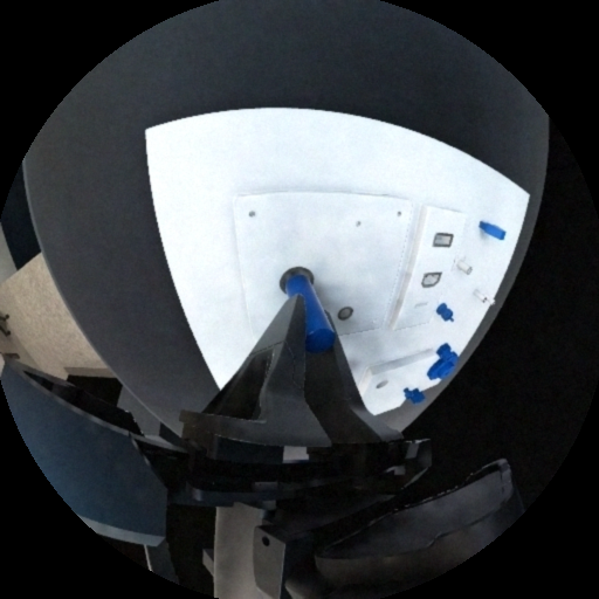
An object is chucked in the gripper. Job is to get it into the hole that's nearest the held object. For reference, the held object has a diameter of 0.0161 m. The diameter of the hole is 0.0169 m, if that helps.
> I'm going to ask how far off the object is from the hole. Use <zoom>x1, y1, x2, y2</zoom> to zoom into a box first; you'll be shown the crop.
<zoom>230, 260, 350, 380</zoom>
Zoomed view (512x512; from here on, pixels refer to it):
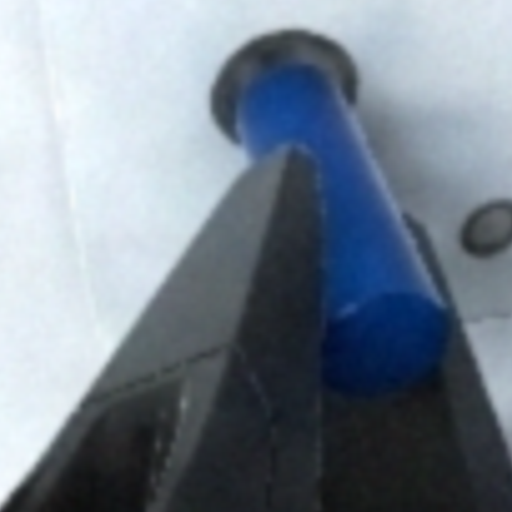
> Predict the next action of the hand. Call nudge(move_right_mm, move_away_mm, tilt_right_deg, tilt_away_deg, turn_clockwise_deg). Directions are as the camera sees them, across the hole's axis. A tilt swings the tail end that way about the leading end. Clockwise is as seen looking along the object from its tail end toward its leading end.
nudge(0.2, -1.9, 0, 0, 0)
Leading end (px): [288, 108]
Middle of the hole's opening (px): [285, 96]
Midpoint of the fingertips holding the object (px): [320, 192]
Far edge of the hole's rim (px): [301, 140]
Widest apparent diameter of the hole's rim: 117 px
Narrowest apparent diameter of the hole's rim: 96 px
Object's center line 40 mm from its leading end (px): [357, 292]
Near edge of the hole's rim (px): [267, 49]
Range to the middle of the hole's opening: 13.4 cm
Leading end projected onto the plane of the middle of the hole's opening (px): [287, 106]
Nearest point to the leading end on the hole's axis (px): [285, 98]
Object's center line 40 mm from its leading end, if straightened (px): [357, 293]
